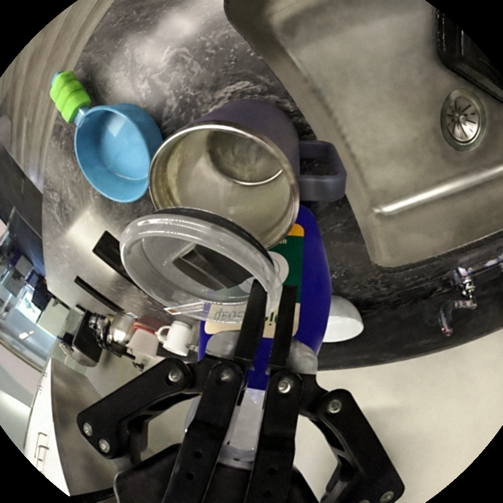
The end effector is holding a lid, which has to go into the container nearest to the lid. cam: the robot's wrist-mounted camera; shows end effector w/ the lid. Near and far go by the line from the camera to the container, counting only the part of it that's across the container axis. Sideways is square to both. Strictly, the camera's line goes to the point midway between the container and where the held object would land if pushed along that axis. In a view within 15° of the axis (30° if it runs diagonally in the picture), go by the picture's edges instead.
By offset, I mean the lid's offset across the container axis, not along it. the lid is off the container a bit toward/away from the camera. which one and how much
away, 20 mm
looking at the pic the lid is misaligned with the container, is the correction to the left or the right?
to the left
